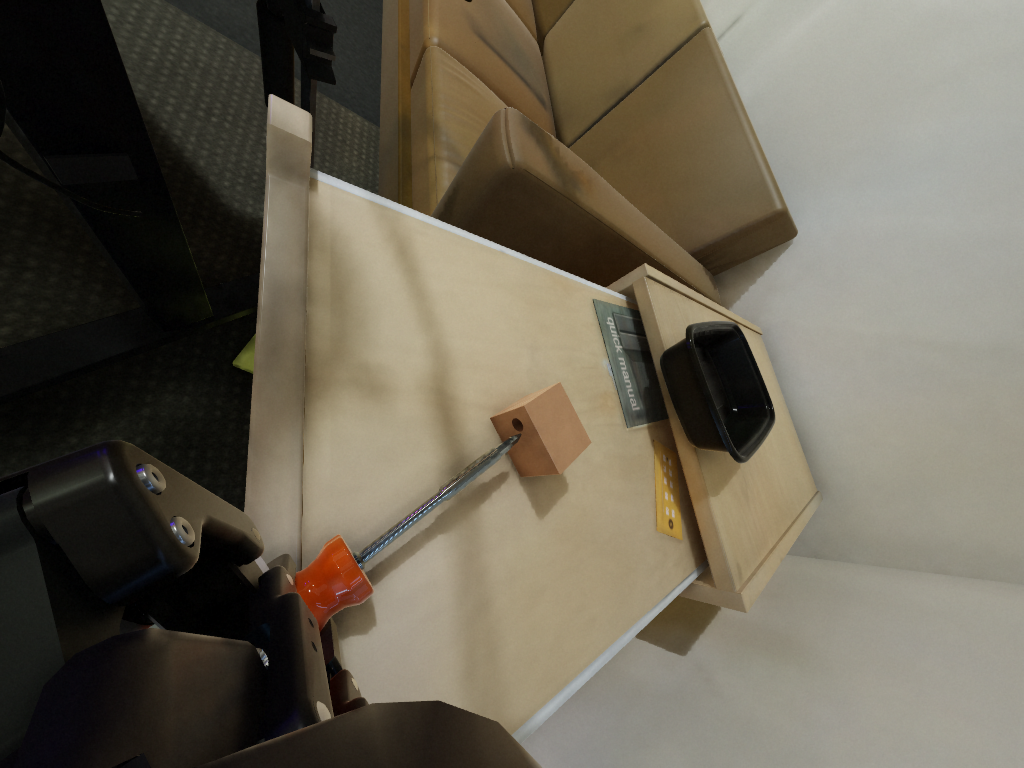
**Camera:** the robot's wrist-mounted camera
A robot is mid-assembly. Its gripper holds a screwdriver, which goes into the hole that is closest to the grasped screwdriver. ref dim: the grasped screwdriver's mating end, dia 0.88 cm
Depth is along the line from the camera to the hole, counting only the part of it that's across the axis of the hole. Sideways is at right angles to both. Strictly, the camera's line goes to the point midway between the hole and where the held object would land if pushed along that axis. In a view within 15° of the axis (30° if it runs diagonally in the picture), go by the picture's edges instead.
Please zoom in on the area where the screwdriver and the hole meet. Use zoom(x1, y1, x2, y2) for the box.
zoom(480, 400, 580, 500)
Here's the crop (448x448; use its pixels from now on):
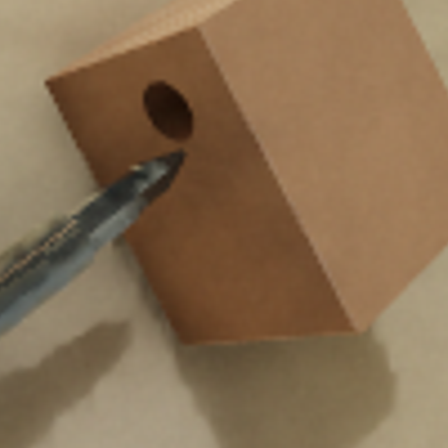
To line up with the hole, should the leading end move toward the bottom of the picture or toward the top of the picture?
Up
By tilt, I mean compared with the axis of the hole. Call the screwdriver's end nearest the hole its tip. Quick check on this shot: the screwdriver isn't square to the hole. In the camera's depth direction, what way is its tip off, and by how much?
Toward the camera, 6°
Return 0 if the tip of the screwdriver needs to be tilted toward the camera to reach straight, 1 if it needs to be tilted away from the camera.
1
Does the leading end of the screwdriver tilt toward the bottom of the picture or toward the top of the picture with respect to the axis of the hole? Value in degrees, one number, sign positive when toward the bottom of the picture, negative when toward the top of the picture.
-1
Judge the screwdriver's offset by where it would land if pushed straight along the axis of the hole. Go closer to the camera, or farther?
Farther.
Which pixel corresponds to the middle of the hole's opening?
(168, 111)
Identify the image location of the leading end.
(182, 153)
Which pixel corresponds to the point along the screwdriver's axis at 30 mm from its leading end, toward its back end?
(28, 273)
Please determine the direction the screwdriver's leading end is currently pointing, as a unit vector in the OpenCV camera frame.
[0.69, -0.43, 0.58]
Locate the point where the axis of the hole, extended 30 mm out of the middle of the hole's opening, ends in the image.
(23, 214)
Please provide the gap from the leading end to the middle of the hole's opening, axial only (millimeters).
4 mm
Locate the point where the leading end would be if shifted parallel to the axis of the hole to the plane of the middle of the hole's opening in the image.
(202, 138)
